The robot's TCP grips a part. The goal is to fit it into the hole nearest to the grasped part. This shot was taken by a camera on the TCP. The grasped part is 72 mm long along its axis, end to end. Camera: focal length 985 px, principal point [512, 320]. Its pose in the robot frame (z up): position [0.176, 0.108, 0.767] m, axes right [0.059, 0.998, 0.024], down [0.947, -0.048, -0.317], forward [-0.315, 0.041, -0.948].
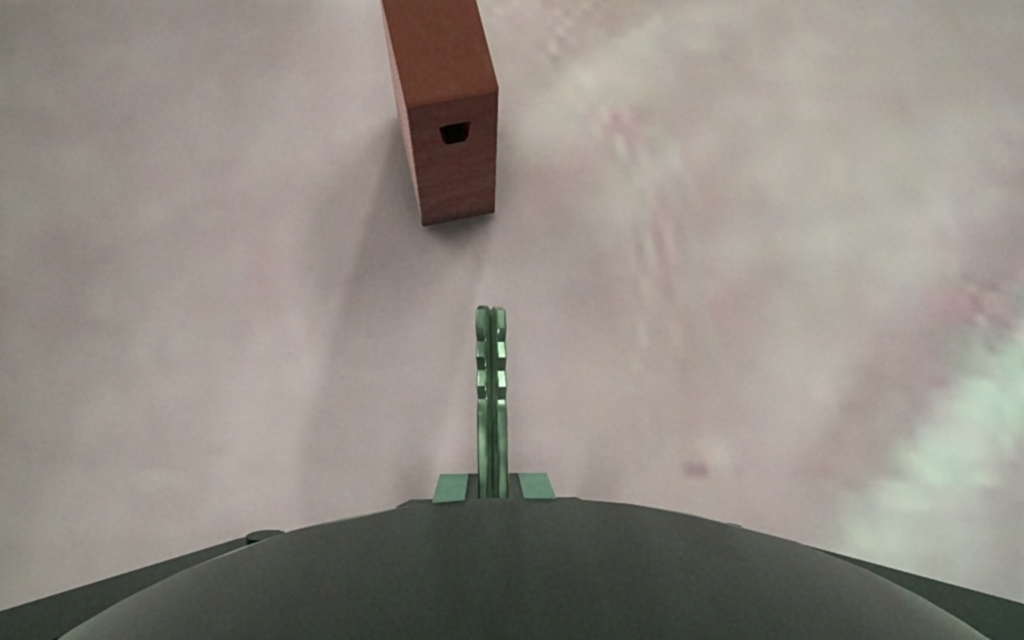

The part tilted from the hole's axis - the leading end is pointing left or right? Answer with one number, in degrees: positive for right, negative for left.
13

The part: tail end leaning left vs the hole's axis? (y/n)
Yes

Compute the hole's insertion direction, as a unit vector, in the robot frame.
[-0.99, -0.17, 0.00]

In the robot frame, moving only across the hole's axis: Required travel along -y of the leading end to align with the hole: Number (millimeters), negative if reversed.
-1

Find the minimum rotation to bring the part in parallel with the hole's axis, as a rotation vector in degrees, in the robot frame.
[4, -23, 11]

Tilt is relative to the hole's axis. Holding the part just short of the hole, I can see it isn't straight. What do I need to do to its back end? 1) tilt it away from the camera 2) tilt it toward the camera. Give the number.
2

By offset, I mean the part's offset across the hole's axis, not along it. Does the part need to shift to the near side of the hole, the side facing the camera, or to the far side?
far

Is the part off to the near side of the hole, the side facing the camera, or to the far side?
near

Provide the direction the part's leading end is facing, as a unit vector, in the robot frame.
[-0.92, 0.03, 0.39]

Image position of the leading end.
[490, 305]

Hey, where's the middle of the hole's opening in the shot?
[455, 133]

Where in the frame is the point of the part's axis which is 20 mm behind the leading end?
[492, 420]

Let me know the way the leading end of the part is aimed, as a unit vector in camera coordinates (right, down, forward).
[-0.01, -1.00, -0.08]

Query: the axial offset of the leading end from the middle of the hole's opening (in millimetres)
35

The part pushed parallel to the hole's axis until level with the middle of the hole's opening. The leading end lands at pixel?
[448, 129]

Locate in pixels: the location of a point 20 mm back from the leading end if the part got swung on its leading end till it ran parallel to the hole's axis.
[516, 416]
